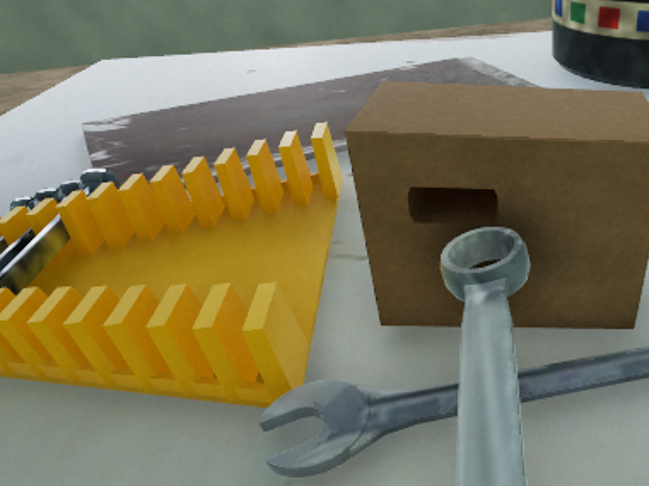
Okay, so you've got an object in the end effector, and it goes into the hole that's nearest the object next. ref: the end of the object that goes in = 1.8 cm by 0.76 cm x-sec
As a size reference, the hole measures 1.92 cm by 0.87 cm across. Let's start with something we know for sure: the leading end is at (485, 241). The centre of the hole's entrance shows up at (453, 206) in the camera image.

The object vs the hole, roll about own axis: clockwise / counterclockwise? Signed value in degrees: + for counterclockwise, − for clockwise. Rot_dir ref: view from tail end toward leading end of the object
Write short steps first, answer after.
Across its leading end, its midline runs from (463, 245) to (507, 236)
Matched to the hole, that would run from (462, 241) to (507, 240)
So it's rolled about 12° counterclockwise
=> 12
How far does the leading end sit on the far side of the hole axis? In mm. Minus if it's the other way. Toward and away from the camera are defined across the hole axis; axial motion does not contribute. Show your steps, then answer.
Leading end at (485, 241), hole at (453, 206)
Gap along the axis ≈ 3.0 mm
Pushed straight in, it lands at (485, 233)
Its miss has a component of 21.5 px farther from the camera
Scale that way ≈ 3.89 px/mm
Offset = 21.5 / 3.89 = 5.5 mm
=> 5.5
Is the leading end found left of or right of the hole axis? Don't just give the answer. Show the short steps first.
Leading end at (485, 241), hole at (453, 206)
Gap along the axis ≈ 3.0 mm
Pushed straight in, it lands at (485, 233)
Its miss has a component of 36.4 px right
Scale that way ≈ 4.59 px/mm
Offset = 36.4 / 4.59 = 7.9 mm
=> Right
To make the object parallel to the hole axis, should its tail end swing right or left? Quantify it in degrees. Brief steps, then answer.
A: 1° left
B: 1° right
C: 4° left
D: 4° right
Leading end at (485, 241)
50 mm back along its center line: (488, 426)
If it were straight, that would be at (463, 433)
The difference has a component of 22.7 px right
At about 7.12 px/mm, that's 22.7 / 7.12 = 3.2 mm
Its tail end leans asin(3.2 / 50) = 4° that way, so its leading end points left
=> C
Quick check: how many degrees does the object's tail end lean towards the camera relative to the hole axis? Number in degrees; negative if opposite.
2
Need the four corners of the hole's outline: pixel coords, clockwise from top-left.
(406, 186), (498, 189), (498, 224), (410, 222)
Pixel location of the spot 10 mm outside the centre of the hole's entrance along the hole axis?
(448, 230)
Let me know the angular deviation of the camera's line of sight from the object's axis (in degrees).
31
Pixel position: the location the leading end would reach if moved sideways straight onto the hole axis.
(451, 213)
